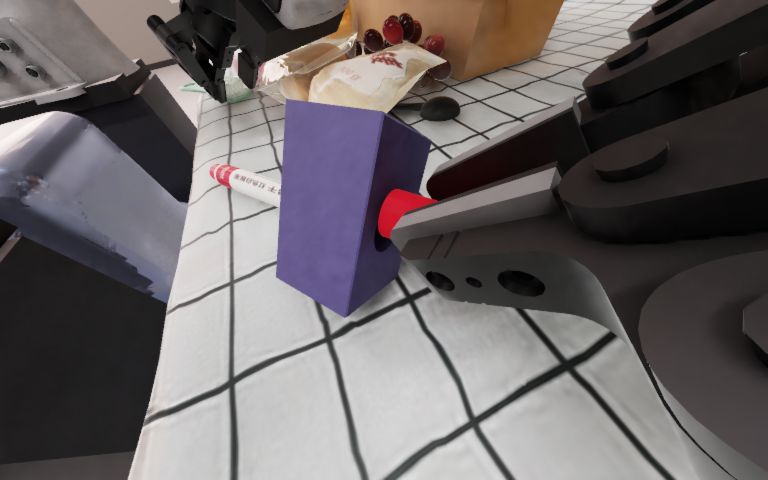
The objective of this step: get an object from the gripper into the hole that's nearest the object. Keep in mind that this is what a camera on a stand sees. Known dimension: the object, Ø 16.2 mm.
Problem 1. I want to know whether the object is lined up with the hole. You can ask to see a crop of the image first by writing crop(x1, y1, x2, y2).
crop(310, 120, 480, 290)
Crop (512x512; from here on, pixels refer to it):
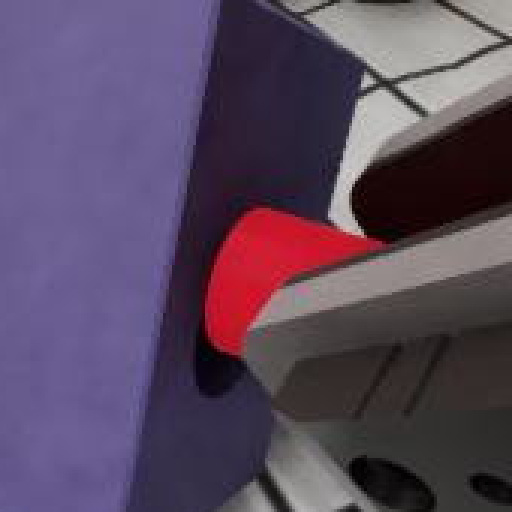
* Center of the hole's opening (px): [237, 321]
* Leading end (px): [243, 280]
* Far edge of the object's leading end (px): [268, 291]
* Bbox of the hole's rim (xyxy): [193, 241, 275, 398]
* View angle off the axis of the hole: 67°
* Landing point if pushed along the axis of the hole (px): [233, 277]
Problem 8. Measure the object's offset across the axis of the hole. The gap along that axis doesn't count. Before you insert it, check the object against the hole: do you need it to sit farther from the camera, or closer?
Farther
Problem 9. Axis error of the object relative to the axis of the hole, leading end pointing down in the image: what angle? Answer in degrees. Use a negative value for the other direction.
0
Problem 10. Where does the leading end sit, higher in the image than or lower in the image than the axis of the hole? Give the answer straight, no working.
Higher
